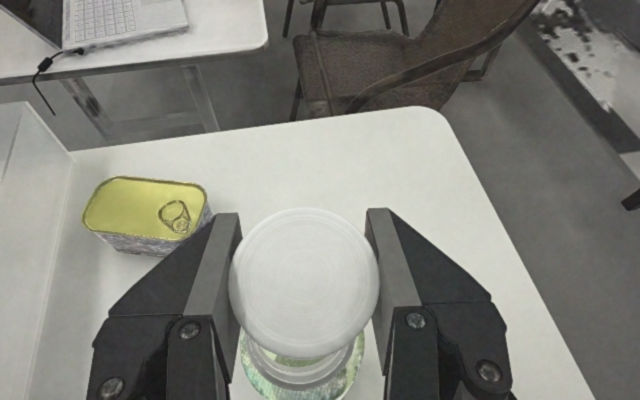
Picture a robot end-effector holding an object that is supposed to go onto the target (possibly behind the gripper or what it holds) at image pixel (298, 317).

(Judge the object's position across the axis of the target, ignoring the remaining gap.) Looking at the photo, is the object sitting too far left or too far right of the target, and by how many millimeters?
Too far right, 3.1 mm

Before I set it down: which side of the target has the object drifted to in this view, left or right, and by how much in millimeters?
Right, 3.1 millimeters

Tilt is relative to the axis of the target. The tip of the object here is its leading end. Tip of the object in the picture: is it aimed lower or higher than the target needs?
higher

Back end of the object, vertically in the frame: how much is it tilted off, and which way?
10°, down

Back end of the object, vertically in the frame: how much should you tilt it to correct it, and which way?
10°, up

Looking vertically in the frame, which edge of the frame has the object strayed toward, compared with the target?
The top edge
